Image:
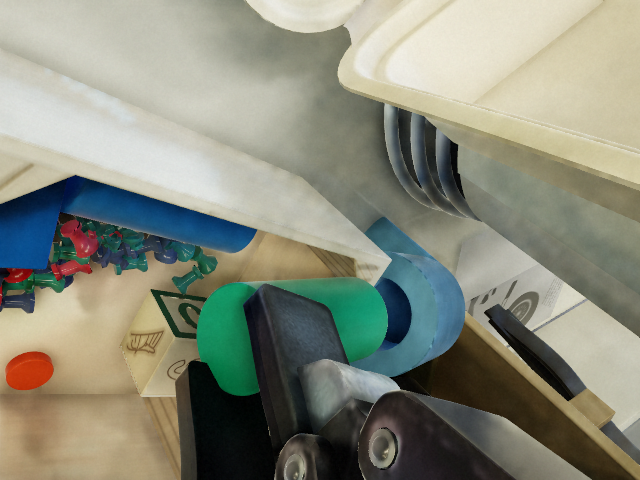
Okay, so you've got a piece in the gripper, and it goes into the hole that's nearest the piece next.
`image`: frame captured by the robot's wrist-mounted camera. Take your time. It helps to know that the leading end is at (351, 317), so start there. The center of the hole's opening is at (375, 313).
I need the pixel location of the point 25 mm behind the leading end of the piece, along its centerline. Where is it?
(308, 325)
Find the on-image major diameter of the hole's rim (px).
75
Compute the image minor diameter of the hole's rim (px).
69
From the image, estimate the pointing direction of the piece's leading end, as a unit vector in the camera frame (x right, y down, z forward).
[0.55, 0.03, 0.83]
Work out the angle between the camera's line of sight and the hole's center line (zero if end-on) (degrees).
21.9
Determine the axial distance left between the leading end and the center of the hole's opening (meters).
0.0363
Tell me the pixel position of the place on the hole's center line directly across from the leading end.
(336, 319)
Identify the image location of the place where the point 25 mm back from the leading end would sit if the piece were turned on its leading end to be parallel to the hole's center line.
(316, 323)
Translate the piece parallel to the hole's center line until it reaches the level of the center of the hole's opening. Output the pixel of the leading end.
(389, 311)
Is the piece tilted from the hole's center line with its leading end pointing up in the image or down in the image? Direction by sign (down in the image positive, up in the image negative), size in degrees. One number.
-0.7
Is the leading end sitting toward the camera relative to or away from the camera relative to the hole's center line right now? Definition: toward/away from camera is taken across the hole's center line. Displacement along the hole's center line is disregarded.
toward
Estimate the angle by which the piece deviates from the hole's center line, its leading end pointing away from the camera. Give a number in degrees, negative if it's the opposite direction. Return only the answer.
-6.1
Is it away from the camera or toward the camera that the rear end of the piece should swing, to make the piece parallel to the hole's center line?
toward
